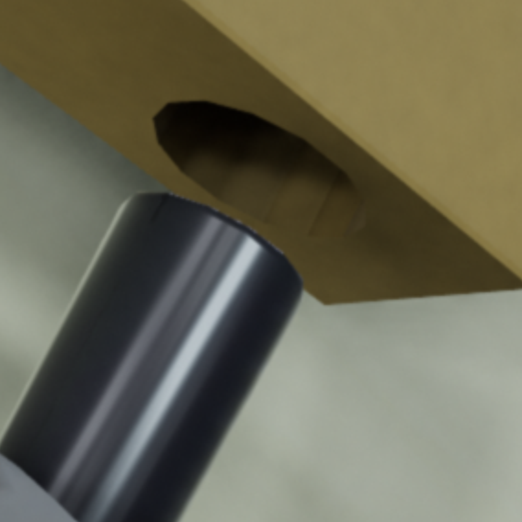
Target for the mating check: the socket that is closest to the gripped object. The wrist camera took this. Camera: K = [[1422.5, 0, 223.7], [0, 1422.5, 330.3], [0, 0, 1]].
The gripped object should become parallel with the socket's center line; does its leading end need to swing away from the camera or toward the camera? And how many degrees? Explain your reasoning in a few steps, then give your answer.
If it were straight, the gripped object would be seen about 70° from end-on
It's seen about 71° from end-on
Its rear end leans 71 - 70 = 1° away from the camera, so its leading end points toward the camera
So: 1° away
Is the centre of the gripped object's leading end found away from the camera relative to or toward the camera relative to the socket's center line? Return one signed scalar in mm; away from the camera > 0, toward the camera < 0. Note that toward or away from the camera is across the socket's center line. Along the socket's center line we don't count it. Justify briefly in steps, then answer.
Leading end at (215, 247), socket at (258, 172)
Gap along the axis ≈ 10.9 mm
Pushed straight in, it lands at (266, 148)
Its miss has a component of 24.9 px toward the camera
Scale that way ≈ 4.28 px/mm
Offset = 24.9 / 4.28 = 5.8 mm
So: -5.8
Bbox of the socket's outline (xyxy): [153, 101, 366, 237]
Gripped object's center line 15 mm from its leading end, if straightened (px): (140, 391)
